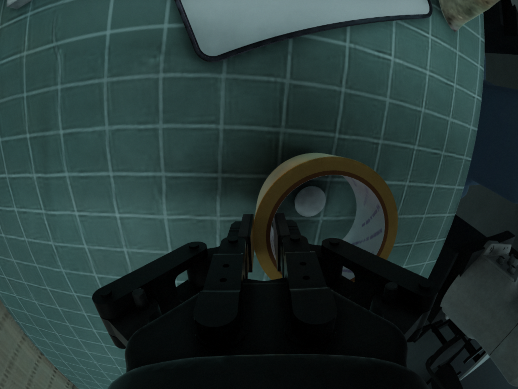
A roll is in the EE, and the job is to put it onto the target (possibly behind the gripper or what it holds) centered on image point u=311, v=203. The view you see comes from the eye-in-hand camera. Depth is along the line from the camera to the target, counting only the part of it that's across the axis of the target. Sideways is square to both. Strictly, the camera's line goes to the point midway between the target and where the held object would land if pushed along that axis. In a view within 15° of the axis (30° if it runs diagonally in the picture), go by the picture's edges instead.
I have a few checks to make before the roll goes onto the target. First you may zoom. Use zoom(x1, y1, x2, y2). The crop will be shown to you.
zoom(230, 150, 400, 320)
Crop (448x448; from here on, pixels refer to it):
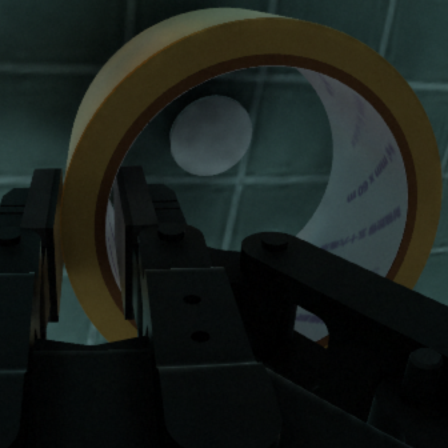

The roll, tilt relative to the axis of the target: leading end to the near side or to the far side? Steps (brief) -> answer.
Leading end at [221, 161]
50 mm back along its center line: [261, 219]
If it were straight, that would be at [287, 254]
The difference has a component of 39.5 px to the near side
At about 2.99 px/mm, that's 39.5 / 2.99 = 13.2 mm
Its back end leans asin(13.2 / 50) = 15° that way, so its leading end points to the far side
Answer: far side
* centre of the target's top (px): [214, 140]
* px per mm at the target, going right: 3.1
